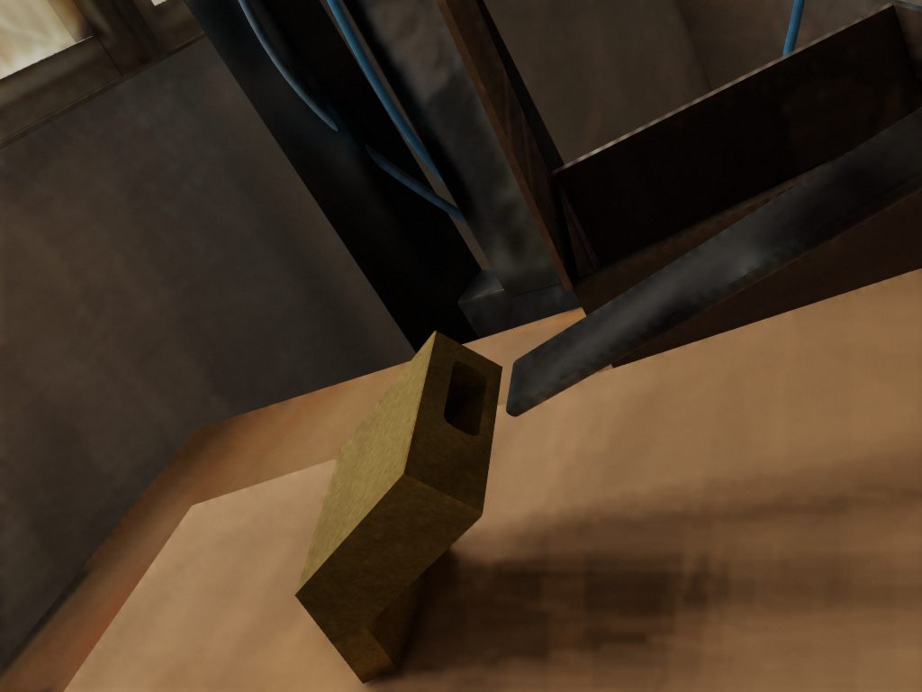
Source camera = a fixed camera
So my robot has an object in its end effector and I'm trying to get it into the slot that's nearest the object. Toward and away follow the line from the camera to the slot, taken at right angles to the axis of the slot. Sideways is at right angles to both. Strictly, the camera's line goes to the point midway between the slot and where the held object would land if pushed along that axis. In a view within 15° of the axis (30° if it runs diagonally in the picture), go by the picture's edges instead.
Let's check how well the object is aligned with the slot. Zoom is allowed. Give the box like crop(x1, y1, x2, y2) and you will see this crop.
crop(410, 220, 680, 490)
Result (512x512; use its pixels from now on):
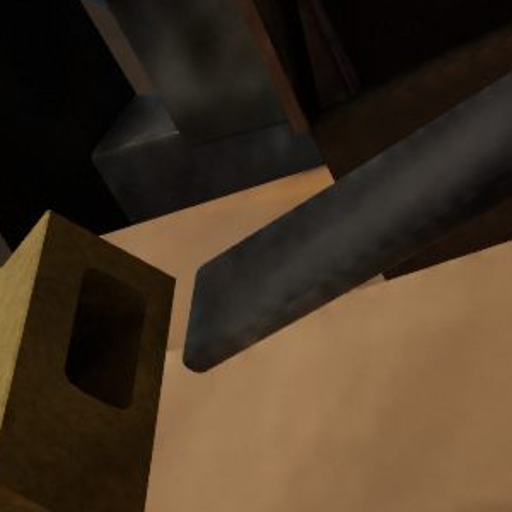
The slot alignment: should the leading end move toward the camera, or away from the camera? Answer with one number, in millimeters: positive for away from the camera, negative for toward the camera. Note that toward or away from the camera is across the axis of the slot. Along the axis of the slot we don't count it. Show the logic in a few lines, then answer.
Leading end at (196, 322), slot at (106, 336)
Gap along the axis ≈ 2.6 mm
Pushed straight in, it lands at (182, 336)
Its miss has a component of 51.1 px away from the camera
Scale that way ≈ 6.05 px/mm
Offset = 51.1 / 6.05 = 8.4 mm
So: -8.4
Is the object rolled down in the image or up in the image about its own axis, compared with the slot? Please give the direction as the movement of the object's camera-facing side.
down
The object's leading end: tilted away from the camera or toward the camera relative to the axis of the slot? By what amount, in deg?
away, 6°
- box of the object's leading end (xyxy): [176, 266, 214, 380]
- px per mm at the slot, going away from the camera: 6.3
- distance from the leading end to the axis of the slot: 10.2 mm
